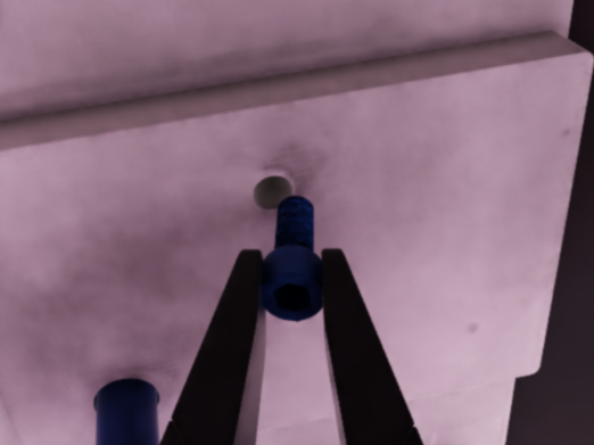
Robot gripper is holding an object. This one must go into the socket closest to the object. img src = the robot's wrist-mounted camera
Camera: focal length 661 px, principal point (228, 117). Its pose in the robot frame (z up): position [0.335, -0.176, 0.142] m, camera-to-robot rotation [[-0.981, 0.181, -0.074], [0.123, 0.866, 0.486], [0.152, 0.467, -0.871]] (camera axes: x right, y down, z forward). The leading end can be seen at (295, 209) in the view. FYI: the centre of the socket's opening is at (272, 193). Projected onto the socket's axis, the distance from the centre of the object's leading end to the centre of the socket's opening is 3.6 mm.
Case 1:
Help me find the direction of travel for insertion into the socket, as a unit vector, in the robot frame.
[0.00, 0.00, -1.00]

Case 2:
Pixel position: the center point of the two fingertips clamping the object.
(286, 258)

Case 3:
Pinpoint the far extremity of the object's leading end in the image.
(300, 223)

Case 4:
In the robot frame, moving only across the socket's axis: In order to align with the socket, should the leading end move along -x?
no

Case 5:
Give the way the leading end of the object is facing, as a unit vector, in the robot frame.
[-0.26, 0.02, -0.97]

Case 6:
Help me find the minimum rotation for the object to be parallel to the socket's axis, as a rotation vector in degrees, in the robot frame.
[-1, -15, 0]

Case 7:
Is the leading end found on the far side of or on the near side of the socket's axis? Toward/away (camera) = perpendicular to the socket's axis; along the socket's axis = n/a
far side

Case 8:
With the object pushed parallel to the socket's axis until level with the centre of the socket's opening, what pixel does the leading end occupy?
(291, 199)

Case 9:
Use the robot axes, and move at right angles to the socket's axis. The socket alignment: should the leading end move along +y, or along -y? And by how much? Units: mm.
-y, 3.0 mm

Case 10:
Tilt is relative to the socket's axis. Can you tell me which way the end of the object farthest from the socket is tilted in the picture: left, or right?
Left

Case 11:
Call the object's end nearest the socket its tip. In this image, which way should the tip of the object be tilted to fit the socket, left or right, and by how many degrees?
Left, 15 degrees
